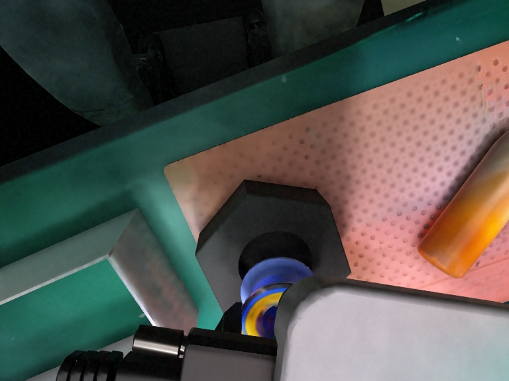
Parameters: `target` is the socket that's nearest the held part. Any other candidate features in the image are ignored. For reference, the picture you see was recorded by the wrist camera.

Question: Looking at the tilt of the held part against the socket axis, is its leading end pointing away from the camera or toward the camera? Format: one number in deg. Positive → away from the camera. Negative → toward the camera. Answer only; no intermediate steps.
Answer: 2
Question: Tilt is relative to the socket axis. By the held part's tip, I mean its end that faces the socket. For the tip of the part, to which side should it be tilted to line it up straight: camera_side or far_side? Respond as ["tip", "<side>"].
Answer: ["tip", "camera_side"]
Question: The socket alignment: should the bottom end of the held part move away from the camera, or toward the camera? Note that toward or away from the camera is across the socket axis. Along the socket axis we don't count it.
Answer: toward
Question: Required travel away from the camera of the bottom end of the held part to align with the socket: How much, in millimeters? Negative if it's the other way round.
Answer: -8.9
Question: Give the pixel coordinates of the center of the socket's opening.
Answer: (275,264)
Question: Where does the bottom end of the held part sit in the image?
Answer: (279,291)
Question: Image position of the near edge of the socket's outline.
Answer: (267,231)
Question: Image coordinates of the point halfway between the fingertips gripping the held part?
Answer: (281,311)
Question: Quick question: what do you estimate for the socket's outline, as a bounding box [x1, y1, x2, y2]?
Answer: [238, 231, 312, 296]
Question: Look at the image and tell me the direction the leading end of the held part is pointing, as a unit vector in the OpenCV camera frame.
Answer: [0.04, -0.29, 0.96]
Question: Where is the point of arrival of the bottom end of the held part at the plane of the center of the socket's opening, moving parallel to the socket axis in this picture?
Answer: (276,278)
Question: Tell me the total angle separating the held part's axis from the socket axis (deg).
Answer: 7 deg
